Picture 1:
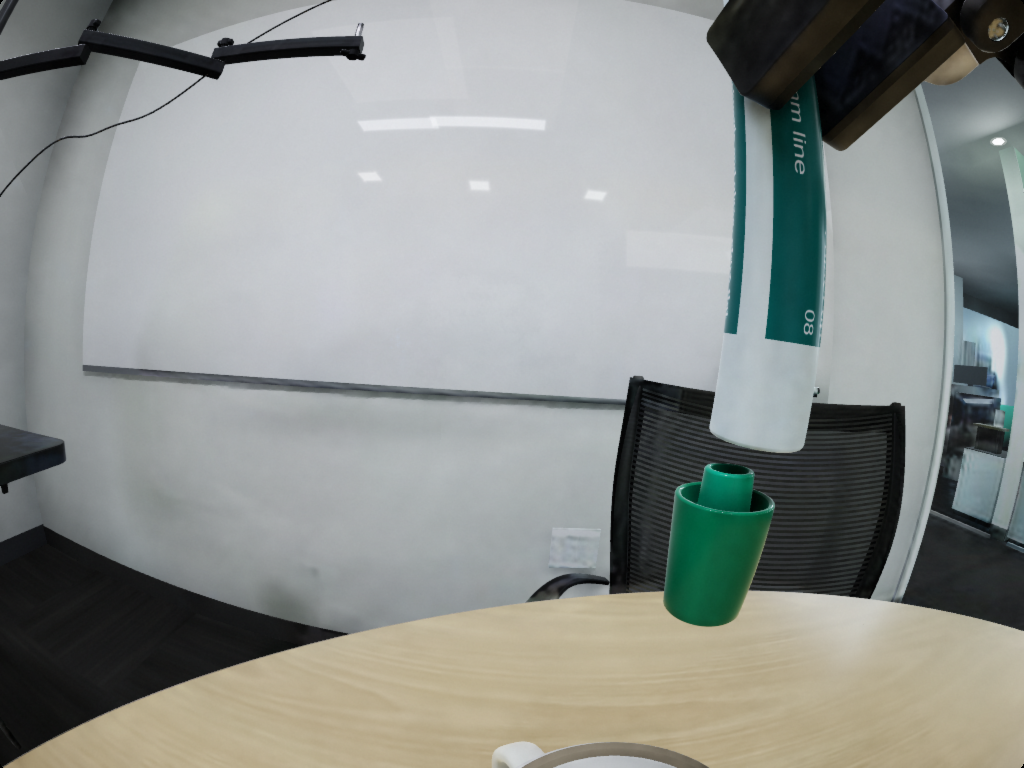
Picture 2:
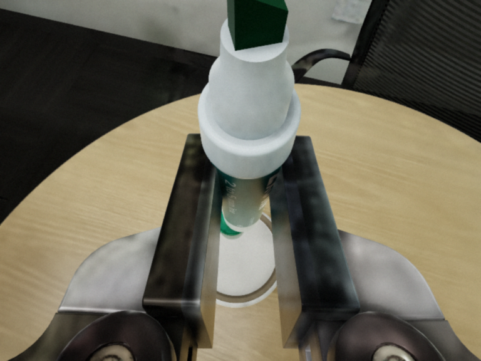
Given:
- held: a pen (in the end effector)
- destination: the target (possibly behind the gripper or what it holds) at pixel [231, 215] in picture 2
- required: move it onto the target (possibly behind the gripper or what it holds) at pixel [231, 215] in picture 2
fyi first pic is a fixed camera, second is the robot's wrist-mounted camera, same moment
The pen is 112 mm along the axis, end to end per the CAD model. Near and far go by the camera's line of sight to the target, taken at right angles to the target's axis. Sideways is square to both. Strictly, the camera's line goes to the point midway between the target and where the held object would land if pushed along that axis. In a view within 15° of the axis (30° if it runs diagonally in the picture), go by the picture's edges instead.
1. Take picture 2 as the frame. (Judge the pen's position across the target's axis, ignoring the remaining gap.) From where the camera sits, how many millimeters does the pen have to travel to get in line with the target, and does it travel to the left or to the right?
5.3 mm, to the left
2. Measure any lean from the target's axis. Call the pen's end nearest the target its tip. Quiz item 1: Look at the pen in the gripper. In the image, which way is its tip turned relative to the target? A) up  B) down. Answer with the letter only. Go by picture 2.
A
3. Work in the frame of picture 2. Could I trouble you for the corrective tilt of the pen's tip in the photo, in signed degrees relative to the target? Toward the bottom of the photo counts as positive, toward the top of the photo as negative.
+5°
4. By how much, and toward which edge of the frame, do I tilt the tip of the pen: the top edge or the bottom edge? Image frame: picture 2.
5° toward the bottom edge
